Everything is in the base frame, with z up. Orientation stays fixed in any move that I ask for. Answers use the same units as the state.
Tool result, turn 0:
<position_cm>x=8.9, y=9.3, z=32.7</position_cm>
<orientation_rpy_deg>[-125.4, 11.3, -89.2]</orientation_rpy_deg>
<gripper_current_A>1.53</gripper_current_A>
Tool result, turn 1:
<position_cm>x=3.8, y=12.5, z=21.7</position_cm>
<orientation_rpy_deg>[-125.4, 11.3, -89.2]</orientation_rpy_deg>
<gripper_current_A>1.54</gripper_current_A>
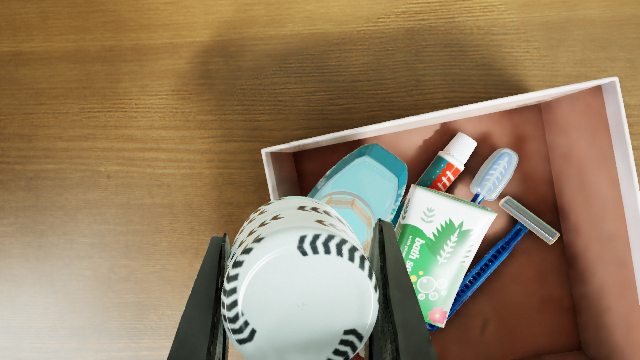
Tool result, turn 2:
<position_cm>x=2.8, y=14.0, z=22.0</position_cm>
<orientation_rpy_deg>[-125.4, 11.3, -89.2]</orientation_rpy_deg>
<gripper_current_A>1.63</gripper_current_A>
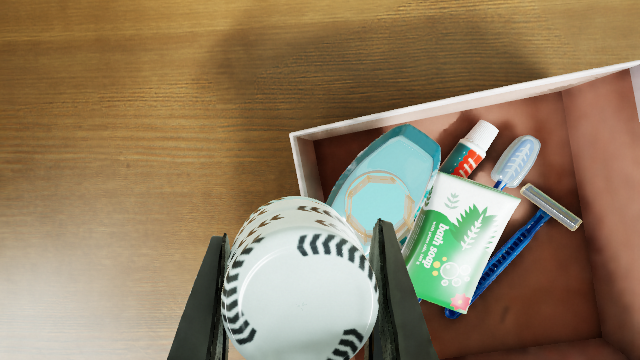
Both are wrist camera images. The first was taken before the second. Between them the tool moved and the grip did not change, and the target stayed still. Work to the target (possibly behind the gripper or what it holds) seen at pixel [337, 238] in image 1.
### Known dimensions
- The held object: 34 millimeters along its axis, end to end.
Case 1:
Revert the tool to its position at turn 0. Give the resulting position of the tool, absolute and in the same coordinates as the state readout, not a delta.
x=8.9, y=9.3, z=32.7
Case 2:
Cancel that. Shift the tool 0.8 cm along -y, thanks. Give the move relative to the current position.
x=0.0, y=-0.8, z=0.0
